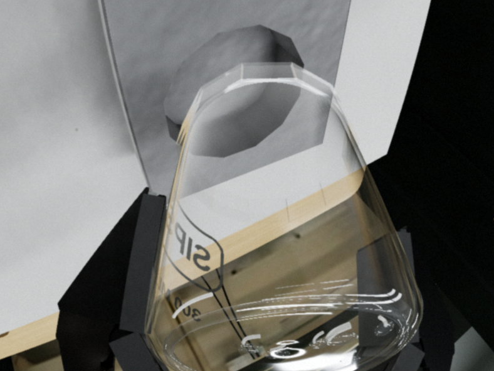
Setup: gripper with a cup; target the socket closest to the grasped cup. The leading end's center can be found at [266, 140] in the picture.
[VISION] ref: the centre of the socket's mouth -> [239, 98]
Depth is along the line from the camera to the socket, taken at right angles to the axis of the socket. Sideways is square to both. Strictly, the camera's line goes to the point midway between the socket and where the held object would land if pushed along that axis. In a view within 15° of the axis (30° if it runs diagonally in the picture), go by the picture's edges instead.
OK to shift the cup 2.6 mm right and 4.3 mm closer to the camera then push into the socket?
No. Swing the cup's rear end 18 deg right and 23 deg farther from the camera, pivoting on its leading end. Then make that move, and guide it straight in.
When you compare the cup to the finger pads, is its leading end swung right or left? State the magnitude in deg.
0 deg
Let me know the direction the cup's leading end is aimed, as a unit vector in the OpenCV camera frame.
[-0.08, -0.59, 0.81]
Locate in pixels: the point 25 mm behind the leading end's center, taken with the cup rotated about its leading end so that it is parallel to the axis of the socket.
[297, 177]
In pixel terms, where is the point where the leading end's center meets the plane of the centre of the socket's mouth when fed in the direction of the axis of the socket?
[239, 106]
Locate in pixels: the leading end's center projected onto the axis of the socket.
[267, 131]
